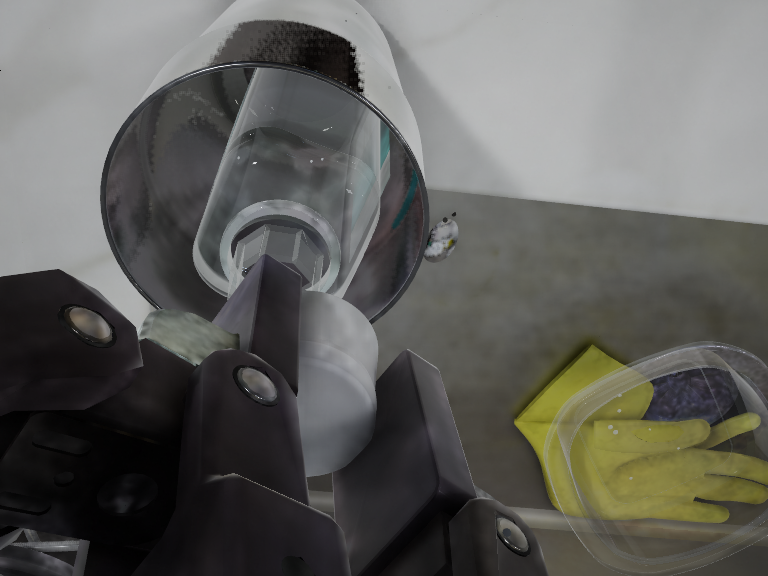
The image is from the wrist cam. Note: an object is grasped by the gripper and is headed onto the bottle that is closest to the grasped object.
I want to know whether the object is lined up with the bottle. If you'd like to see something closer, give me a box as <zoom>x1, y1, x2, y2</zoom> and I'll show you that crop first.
<zoom>210, 170, 500, 460</zoom>
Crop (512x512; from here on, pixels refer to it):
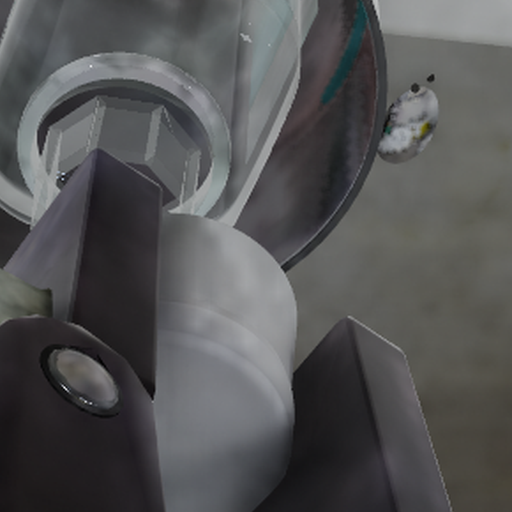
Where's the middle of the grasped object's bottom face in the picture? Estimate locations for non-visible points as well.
x=175, y=313
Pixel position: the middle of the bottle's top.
x=112, y=216
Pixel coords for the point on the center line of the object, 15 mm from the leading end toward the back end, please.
x=159, y=416
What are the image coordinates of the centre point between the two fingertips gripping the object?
x=188, y=320
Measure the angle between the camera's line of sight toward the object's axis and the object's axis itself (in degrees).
36.9°
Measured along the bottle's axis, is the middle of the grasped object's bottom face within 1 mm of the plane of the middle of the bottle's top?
no
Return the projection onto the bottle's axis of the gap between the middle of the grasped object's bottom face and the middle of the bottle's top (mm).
20.4 mm
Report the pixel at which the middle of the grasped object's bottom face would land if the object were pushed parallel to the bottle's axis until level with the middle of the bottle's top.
x=188, y=197
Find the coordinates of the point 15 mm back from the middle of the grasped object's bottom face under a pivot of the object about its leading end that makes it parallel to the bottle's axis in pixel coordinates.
x=163, y=417
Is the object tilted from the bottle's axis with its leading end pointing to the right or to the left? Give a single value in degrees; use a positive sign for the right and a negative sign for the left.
1.4
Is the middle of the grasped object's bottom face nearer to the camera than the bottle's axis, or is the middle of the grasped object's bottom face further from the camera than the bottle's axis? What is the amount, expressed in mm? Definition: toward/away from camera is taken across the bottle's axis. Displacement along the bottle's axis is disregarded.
nearer, 3.9 mm
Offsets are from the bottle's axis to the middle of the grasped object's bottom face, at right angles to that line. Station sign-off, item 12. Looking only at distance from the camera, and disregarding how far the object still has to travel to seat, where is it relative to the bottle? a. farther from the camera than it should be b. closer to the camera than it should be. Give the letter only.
b
